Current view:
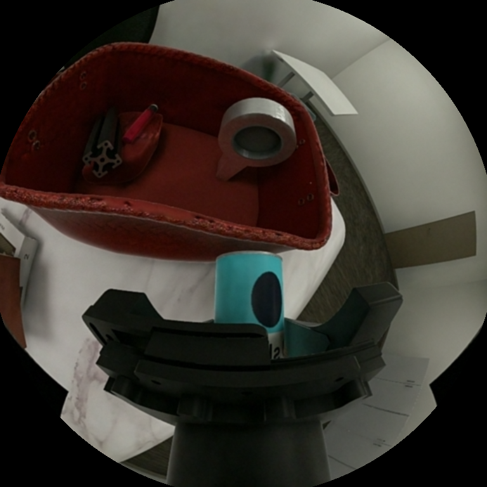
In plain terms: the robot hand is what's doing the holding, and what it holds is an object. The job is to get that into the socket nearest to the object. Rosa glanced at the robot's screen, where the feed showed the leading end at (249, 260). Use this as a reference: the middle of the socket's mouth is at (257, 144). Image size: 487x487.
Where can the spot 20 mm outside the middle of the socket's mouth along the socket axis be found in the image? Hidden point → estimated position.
(256, 154)
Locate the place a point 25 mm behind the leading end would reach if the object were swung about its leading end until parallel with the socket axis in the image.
(247, 287)
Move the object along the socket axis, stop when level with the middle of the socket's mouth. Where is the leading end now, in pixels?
(254, 140)
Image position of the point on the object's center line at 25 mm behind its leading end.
(249, 287)
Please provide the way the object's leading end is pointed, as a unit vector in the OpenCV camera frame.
[0.01, -0.94, 0.35]
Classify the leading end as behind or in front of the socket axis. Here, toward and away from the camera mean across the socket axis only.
in front
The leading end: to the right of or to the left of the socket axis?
left
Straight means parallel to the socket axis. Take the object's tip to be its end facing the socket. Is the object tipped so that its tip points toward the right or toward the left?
Its tip points toward the left.
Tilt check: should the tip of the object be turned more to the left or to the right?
right
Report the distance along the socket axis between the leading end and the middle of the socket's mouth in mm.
154.8 mm
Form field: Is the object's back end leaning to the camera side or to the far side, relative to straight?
The back end leans 8° to the camera side.
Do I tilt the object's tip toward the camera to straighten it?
Yes.
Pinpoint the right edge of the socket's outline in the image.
(281, 145)
